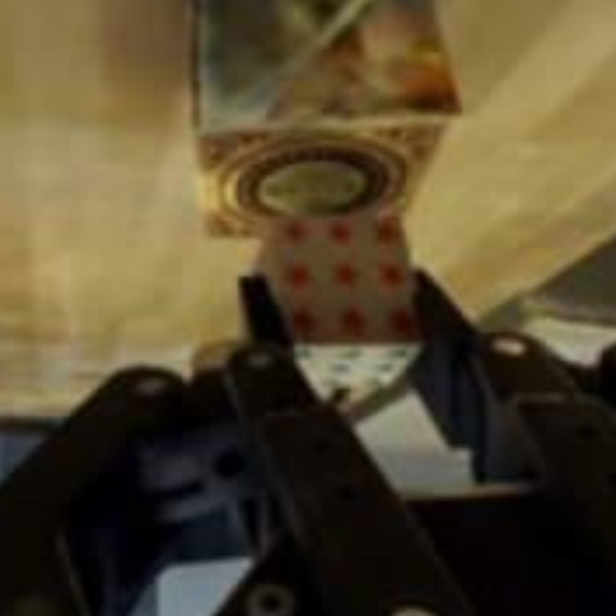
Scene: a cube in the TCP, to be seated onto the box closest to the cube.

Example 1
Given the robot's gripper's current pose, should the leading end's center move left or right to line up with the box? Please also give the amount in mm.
0.8 mm left

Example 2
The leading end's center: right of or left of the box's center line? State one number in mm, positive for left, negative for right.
-0.8

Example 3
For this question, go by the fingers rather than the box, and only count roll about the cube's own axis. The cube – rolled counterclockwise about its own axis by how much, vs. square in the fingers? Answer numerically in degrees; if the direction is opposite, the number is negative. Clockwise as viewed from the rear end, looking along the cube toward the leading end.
-7

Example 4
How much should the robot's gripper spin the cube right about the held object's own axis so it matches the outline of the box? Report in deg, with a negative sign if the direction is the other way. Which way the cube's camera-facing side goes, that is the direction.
-7

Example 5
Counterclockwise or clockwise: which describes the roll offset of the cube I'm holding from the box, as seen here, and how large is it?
Clockwise, 7°.

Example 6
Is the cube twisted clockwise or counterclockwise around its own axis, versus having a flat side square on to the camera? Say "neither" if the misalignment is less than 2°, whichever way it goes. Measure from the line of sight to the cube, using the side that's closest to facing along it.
Clockwise

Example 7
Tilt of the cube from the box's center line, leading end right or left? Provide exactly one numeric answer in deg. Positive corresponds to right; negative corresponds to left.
-1

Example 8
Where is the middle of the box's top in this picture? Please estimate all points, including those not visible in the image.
[311, 188]

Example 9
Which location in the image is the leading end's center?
[321, 242]

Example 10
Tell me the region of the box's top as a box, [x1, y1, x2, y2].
[191, 116, 457, 241]

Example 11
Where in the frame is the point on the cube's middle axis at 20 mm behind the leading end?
[333, 323]

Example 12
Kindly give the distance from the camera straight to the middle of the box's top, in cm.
18.2 cm

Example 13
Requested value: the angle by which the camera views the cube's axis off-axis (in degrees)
64

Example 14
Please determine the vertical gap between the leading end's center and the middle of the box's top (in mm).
15.2
